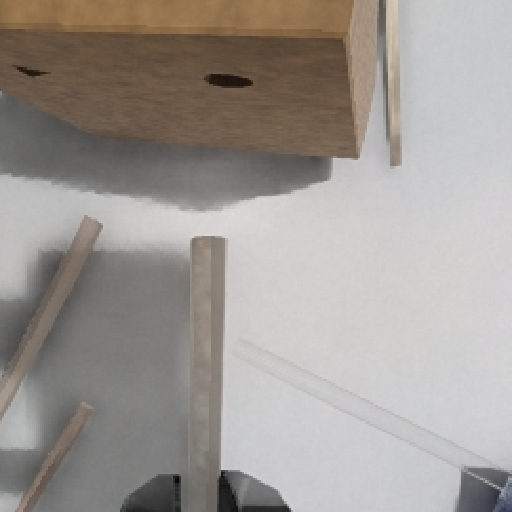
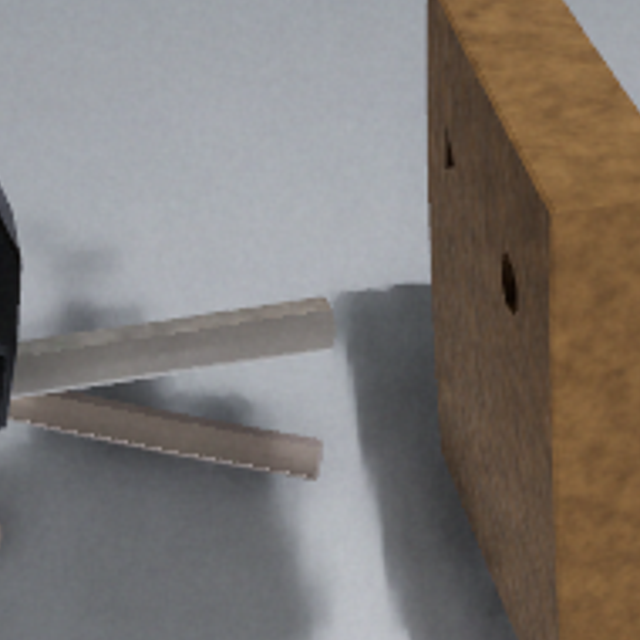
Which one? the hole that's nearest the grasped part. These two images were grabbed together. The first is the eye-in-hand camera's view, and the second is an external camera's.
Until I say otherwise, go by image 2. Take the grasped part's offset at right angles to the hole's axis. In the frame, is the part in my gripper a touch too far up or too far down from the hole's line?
down
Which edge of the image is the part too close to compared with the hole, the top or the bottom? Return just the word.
bottom
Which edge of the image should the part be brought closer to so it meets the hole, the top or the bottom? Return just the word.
top
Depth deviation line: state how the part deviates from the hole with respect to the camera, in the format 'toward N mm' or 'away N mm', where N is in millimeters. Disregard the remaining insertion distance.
away 1.1 mm
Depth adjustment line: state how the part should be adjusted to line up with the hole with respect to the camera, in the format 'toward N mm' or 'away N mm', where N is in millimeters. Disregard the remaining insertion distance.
toward 1.1 mm
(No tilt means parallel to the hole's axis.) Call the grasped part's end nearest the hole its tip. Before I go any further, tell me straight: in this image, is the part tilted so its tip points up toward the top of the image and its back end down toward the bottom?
No
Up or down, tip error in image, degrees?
Down 3°
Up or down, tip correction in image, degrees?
Up 3°
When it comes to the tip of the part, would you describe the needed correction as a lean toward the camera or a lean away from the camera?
Toward
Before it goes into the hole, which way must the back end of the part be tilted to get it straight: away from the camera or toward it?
The back end must be tilted 12° away from the camera.
